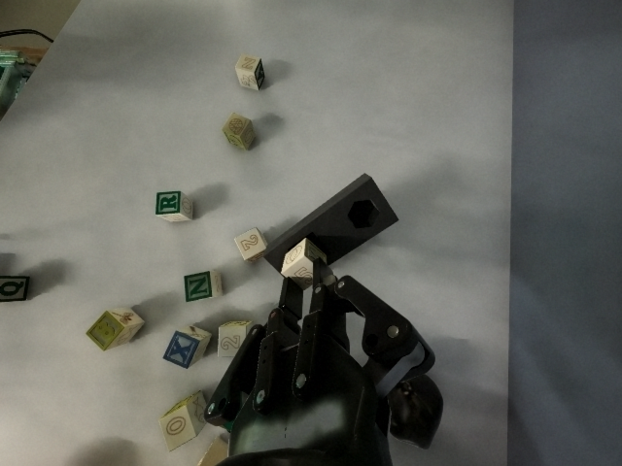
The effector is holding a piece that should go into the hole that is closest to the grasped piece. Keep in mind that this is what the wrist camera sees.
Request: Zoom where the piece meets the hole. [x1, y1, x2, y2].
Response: [250, 210, 350, 310]
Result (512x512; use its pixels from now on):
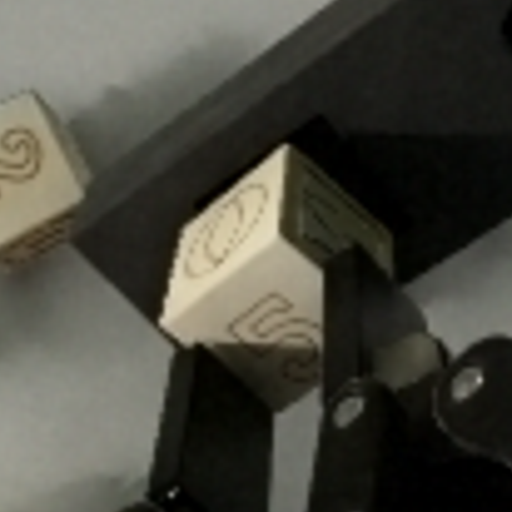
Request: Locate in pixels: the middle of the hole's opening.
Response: (304, 214)
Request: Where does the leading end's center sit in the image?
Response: (287, 231)
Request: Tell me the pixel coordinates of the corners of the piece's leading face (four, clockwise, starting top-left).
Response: (181, 228), (288, 139), (394, 233), (285, 314)
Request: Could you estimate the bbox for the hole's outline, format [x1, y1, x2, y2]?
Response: [191, 111, 416, 308]
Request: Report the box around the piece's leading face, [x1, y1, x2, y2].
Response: [181, 139, 394, 314]
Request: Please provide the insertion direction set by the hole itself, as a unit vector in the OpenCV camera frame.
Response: [-0.01, -0.41, 0.91]
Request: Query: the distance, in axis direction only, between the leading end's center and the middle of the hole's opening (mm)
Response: 3 mm
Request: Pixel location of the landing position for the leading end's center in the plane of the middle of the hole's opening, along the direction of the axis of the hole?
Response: (287, 223)
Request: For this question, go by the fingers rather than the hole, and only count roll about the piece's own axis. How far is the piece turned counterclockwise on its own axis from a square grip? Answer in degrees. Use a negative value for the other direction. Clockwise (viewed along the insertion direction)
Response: 7
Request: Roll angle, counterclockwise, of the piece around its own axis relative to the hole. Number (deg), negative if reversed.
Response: 6
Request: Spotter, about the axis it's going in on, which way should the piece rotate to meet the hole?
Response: Clockwise
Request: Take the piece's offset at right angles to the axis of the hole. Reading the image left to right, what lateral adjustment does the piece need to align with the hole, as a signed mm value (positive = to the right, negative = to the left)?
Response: +3 mm
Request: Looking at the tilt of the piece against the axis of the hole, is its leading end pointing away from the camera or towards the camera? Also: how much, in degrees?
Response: Towards, 5°
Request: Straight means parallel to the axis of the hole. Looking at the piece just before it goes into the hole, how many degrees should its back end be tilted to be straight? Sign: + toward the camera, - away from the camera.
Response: +5°
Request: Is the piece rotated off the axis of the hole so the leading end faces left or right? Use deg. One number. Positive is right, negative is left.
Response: 3
